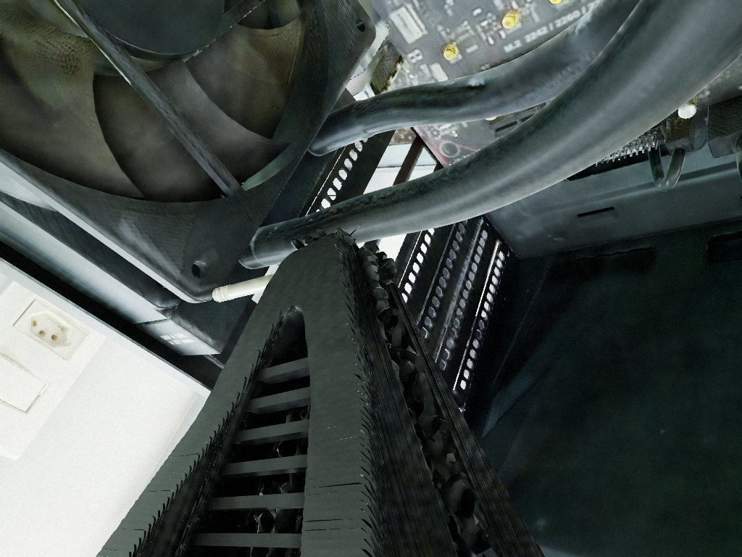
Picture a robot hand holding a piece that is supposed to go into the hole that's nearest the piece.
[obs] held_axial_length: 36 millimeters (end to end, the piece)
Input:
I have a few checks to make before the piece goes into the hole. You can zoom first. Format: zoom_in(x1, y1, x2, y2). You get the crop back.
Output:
zoom_in(180, 250, 290, 360)
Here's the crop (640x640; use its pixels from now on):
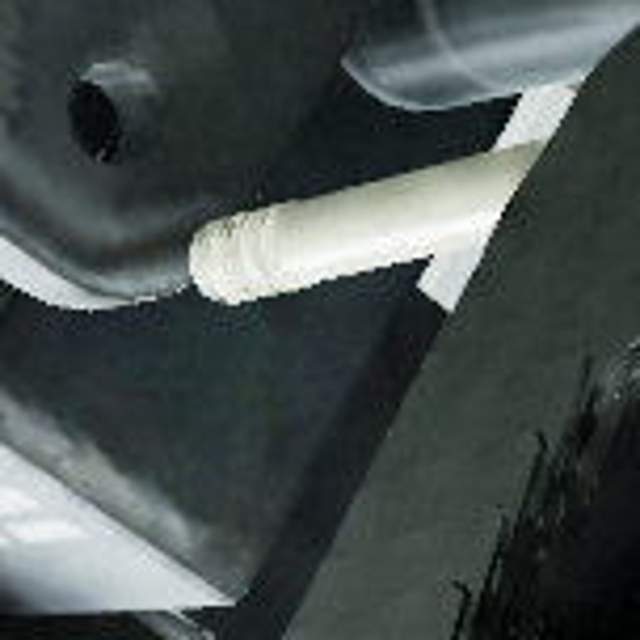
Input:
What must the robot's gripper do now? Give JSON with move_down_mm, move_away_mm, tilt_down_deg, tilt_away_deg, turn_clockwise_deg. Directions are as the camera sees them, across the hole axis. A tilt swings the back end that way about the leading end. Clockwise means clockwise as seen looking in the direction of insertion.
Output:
{"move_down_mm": -7.0, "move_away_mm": -1.7, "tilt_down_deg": 0, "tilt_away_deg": -1, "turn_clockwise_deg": 0}
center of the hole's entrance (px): [118, 113]
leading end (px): [221, 263]
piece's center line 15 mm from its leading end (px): [421, 213]
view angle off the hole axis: 28°
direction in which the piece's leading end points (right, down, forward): [-0.71, 0.15, 0.69]
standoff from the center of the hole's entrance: 1.5 mm
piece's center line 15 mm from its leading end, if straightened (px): [416, 217]
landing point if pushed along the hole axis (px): [204, 266]
